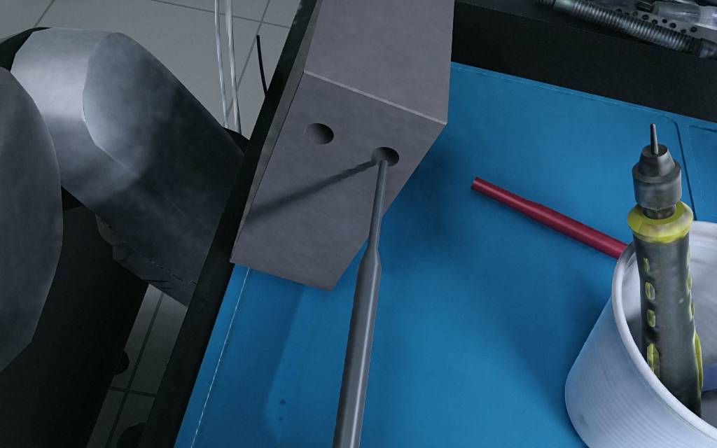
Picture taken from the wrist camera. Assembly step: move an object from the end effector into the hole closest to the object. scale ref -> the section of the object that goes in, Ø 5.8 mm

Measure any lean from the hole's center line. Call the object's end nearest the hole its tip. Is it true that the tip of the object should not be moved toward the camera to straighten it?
Yes
